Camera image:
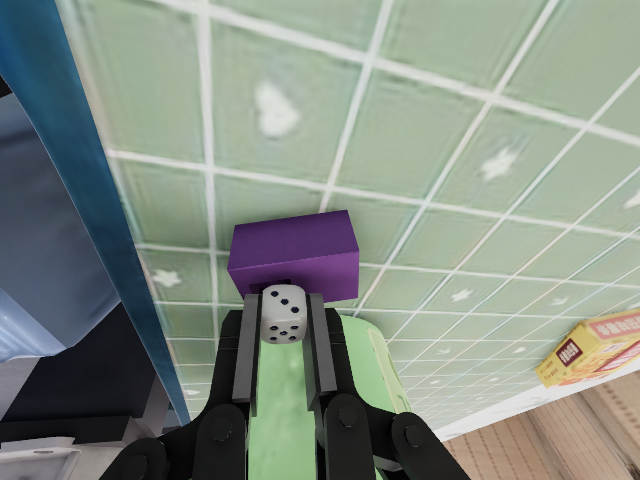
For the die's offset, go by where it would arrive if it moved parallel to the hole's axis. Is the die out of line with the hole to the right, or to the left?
right

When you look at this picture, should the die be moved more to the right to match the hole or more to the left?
left

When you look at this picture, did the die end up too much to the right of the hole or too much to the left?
right

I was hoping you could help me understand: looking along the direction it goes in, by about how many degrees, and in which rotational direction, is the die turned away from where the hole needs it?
14° clockwise

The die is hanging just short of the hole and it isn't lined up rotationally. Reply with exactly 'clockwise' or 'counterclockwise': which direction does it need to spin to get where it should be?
counterclockwise

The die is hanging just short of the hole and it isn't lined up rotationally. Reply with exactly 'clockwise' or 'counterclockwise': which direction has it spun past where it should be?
clockwise

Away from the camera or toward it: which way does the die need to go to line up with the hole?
away

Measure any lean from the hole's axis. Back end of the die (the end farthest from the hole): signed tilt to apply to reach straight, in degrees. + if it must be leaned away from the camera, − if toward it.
4°
